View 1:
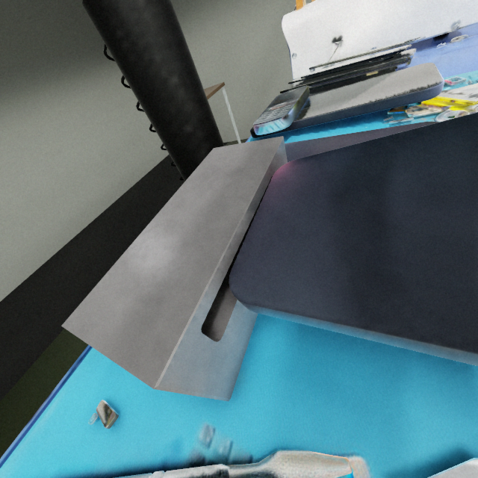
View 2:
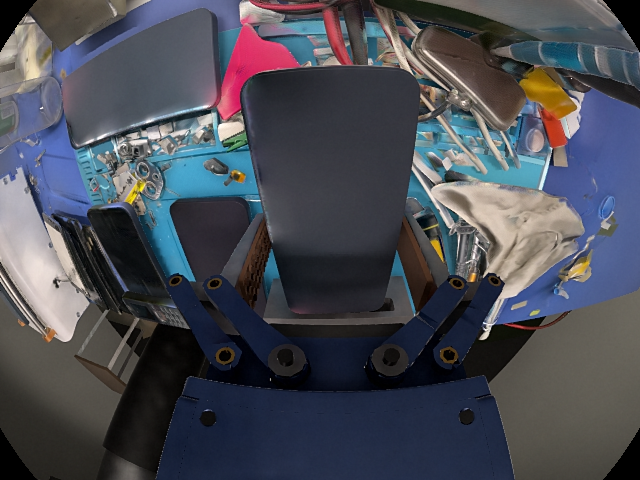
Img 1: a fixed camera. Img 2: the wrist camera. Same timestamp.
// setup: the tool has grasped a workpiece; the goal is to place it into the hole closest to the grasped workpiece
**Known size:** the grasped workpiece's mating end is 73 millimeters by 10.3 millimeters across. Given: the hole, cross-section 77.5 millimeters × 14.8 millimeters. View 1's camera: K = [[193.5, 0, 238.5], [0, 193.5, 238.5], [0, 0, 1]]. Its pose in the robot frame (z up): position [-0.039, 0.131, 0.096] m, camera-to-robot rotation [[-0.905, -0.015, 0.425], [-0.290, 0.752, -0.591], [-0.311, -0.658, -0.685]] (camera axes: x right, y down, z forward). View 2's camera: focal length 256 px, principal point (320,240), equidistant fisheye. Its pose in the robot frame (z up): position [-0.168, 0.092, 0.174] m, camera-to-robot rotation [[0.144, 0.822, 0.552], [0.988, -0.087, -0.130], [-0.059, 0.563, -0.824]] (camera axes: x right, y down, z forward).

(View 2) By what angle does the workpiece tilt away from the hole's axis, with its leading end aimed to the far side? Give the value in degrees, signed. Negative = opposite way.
+9

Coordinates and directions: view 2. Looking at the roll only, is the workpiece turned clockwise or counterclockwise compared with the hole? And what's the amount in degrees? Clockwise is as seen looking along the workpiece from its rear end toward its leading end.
Counterclockwise, 1°

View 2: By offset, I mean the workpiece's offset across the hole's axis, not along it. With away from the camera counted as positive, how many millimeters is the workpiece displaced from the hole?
-4.3 mm

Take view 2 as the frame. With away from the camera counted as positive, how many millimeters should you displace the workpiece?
4.3 mm

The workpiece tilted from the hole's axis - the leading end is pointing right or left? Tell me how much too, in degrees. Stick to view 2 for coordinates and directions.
0°

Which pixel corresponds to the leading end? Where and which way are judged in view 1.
(258,222)

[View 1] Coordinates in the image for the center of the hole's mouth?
(251,243)

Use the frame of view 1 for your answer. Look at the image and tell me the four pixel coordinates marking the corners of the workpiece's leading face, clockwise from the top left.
(274,169), (280,185), (237,295), (223,281)

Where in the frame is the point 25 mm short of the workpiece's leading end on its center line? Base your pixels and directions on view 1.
(320,217)

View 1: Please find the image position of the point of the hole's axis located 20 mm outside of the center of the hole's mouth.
(299,248)

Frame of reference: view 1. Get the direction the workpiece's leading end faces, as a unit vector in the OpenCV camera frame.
[-0.81, 0.02, 0.58]

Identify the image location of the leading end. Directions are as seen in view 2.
(335,308)

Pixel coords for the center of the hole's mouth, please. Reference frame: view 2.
(346,305)

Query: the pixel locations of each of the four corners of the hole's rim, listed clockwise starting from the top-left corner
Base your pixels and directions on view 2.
(299,299), (392,297), (395,310), (298,313)

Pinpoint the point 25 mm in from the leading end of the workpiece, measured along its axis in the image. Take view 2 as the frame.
(335,290)

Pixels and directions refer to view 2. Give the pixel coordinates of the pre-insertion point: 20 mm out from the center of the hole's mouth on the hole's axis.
(347,288)

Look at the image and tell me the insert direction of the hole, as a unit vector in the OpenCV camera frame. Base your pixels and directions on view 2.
[0.05, 0.83, 0.56]

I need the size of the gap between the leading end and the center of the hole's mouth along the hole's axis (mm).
1.8 mm

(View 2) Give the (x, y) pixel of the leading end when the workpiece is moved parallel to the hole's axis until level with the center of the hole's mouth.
(336,309)

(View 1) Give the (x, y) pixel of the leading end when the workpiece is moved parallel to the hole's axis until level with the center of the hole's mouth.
(255,222)

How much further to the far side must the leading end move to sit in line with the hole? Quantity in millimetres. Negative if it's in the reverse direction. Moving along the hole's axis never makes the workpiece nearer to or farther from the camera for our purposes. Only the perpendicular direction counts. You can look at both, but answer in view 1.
-2.5
